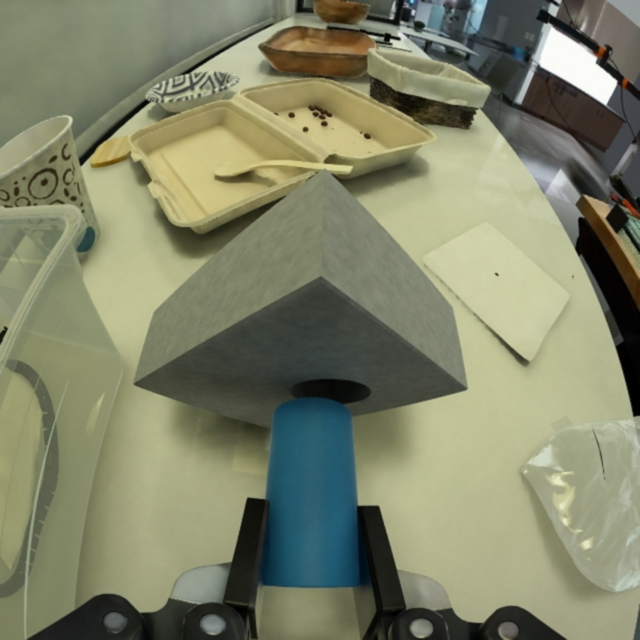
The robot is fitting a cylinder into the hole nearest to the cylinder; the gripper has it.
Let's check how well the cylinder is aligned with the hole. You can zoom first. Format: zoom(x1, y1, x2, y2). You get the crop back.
zoom(100, 270, 470, 640)
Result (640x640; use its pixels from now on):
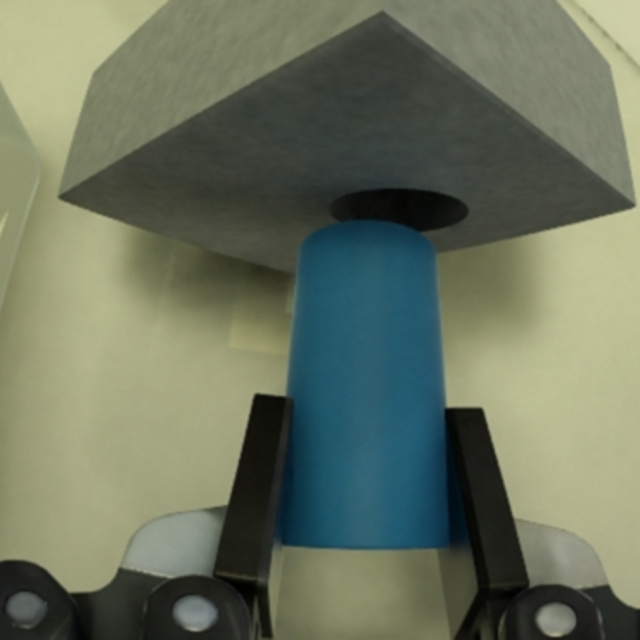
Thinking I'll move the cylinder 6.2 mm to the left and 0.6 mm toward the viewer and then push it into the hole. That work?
No. That move goes the wrong way. Tilt the cylinder's back end 16° away from the viewer, pivoting on its leading end. Move the cylinder 6.2 mm to the right and 0.6 mm toward the viewer. Then slide it straight in.
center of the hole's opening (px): (398, 213)
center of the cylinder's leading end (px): (367, 256)
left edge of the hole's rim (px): (328, 211)
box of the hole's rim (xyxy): [328, 188, 468, 232]
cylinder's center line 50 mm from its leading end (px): (365, 500)
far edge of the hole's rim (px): (396, 232)
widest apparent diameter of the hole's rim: 140 px
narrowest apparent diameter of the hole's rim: 44 px
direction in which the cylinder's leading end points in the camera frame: [0.00, -0.67, 0.74]
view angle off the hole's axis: 72°
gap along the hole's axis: 9.6 mm
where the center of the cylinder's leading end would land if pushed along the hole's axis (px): (369, 213)
